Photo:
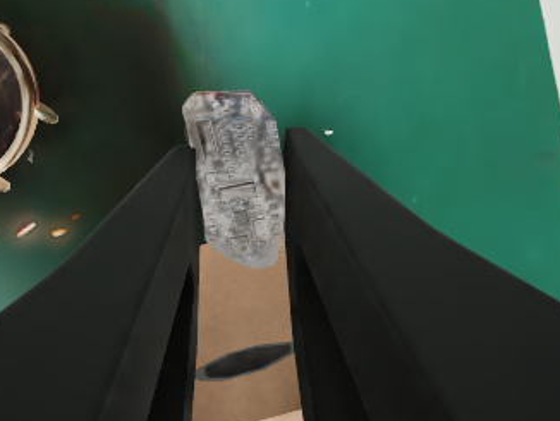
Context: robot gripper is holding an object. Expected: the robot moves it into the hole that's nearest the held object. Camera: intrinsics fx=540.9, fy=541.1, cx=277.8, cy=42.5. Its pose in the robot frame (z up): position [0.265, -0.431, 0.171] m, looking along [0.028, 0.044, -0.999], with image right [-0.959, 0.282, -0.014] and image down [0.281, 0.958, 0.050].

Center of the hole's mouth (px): (247, 360)
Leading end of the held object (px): (260, 266)
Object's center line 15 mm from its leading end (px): (240, 178)
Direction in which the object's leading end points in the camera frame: [0.17, 0.93, 0.33]
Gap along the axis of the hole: 20.5 mm
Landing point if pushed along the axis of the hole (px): (298, 367)
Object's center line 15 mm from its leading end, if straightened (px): (228, 181)
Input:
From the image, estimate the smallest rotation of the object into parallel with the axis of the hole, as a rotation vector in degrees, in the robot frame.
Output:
[0, 2, 6]
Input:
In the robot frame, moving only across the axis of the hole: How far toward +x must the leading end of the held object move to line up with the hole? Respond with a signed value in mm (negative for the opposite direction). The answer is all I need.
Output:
8.1
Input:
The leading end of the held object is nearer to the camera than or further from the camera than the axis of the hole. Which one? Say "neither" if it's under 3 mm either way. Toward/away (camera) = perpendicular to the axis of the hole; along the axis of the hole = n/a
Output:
Nearer
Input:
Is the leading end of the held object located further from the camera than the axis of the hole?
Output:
No
